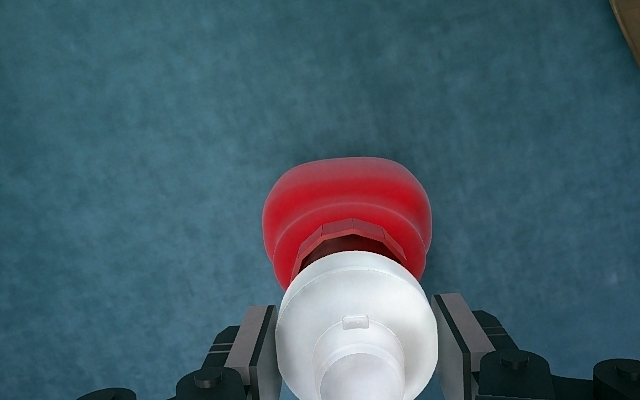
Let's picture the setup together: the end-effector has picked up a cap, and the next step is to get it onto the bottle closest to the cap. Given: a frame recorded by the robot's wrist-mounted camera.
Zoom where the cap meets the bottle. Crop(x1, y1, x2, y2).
crop(250, 170, 480, 400)
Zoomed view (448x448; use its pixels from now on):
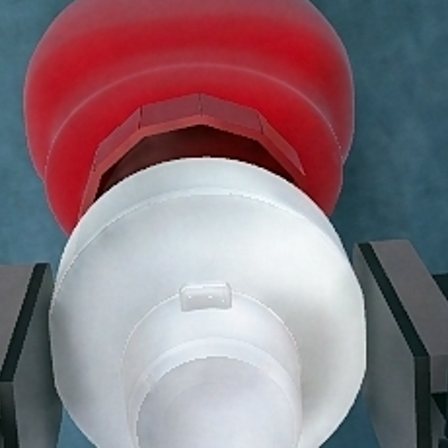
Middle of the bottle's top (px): (197, 232)
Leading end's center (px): (203, 297)
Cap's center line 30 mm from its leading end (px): (213, 404)
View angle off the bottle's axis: 20 deg
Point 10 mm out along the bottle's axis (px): (199, 257)
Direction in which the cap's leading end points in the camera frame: [0.02, -0.21, 0.98]
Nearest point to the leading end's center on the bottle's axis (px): (199, 256)
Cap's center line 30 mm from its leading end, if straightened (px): (211, 403)
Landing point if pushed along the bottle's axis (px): (201, 271)
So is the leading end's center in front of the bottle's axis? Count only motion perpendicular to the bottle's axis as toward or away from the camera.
No
